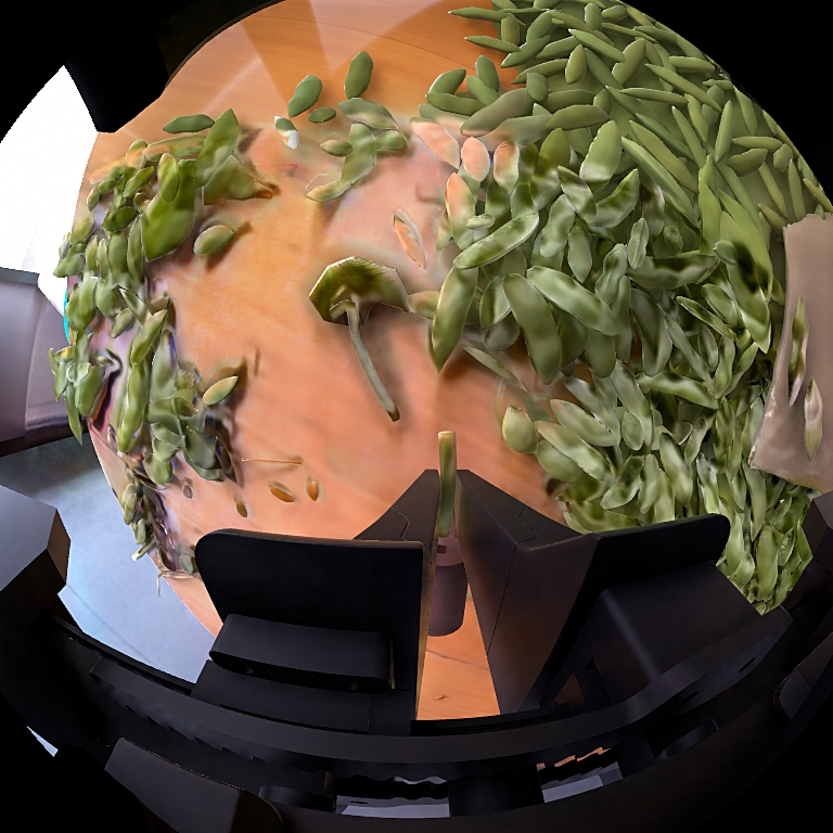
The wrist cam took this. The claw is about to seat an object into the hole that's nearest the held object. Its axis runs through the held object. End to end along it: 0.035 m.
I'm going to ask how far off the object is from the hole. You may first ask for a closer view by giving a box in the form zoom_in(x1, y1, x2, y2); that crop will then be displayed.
zoom_in(370, 450, 540, 620)
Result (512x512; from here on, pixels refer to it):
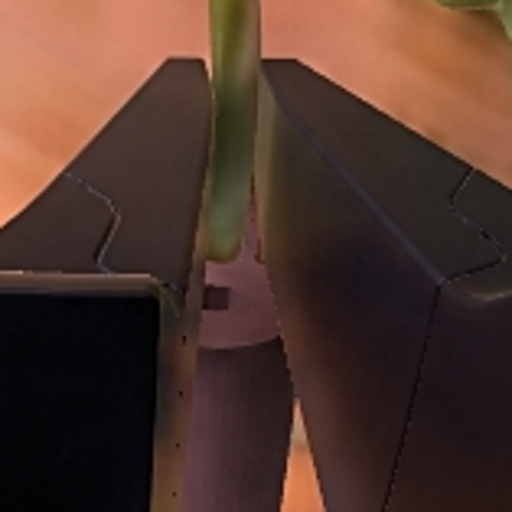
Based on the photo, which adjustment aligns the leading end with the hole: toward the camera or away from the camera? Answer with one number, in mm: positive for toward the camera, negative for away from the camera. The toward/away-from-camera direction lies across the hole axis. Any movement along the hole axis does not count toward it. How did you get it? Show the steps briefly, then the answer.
Leading end at (219, 253), hole at (212, 297)
Gap along the axis ≈ 8.4 mm
Pushed straight in, it lands at (214, 317)
Its miss has a component of 19.7 px toward the camera
Scale that way ≈ 4.36 px/mm
Offset = 19.7 / 4.36 = 4.5 mm
So: -4.5
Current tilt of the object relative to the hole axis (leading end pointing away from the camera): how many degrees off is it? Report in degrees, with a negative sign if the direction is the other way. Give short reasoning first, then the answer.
Leading end at (219, 253)
20 mm back along its center line: (227, 84)
If it were straight, that would be at (229, 83)
The difference has a component of 0.7 px toward the camera
At about 3.04 px/mm, that's 0.7 / 3.04 = 0.2 mm
Its rear end leans asin(0.2 / 20) = 1° that way, so its leading end points away from the camera
So: 1
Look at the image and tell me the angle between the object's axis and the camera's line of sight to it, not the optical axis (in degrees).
61°
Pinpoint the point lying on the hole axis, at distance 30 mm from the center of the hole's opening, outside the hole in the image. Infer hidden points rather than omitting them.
(227, 56)
